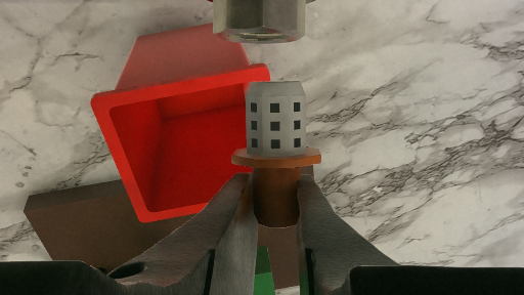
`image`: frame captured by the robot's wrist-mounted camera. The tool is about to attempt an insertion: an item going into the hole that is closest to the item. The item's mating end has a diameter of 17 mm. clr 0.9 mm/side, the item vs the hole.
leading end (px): (275, 81)
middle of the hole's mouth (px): (259, 38)
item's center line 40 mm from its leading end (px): (277, 216)
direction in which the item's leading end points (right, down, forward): [-0.02, -0.99, -0.15]
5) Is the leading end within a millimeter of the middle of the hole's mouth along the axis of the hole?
no
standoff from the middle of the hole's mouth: 13 mm
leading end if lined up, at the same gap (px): (258, 82)
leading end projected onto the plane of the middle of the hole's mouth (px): (276, 34)
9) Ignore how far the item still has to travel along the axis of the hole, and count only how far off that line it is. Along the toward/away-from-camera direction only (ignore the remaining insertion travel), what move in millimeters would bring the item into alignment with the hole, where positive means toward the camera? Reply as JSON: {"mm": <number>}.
{"mm": -8}
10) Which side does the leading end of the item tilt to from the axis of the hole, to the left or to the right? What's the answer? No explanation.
left
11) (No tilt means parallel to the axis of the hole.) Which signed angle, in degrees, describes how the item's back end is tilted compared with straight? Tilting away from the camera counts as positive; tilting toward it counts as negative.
+4°
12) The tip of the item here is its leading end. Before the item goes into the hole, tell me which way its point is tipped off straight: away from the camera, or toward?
Toward
